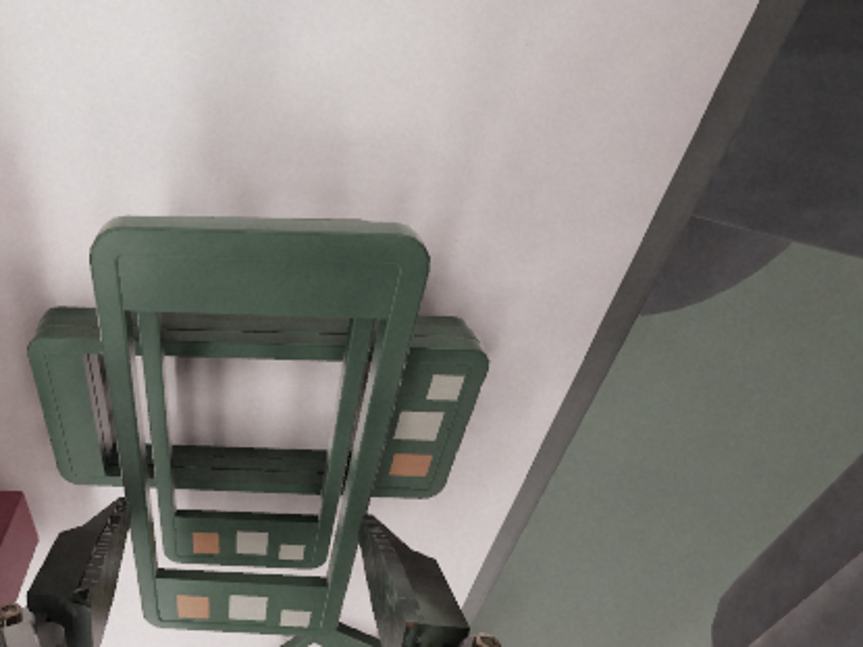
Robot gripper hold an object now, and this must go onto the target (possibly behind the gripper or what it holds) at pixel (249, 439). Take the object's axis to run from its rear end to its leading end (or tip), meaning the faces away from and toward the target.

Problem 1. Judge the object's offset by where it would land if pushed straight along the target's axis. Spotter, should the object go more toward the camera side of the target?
No
